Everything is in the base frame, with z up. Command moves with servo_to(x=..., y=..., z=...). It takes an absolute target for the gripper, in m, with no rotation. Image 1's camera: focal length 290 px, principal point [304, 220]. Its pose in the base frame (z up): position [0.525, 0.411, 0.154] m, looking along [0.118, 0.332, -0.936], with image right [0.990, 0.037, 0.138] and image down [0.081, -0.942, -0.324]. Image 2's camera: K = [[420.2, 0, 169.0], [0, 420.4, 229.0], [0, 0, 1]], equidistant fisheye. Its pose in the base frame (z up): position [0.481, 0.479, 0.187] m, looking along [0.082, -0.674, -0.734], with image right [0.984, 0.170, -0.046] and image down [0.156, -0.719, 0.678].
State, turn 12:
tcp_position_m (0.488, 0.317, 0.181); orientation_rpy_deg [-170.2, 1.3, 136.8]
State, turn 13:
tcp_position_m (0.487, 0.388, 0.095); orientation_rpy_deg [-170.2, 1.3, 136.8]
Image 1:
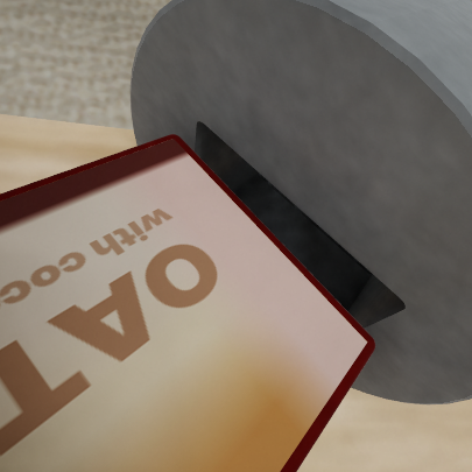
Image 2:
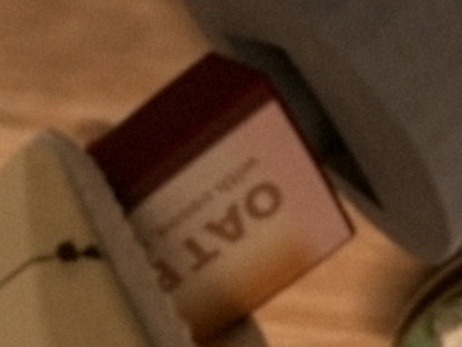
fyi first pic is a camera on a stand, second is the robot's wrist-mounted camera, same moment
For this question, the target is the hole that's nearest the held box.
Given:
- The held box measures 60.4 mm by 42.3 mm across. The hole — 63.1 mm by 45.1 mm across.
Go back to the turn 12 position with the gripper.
servo_to(x=0.488, y=0.317, z=0.181)
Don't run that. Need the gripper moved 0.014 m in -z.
servo_to(x=0.487, y=0.388, z=0.081)
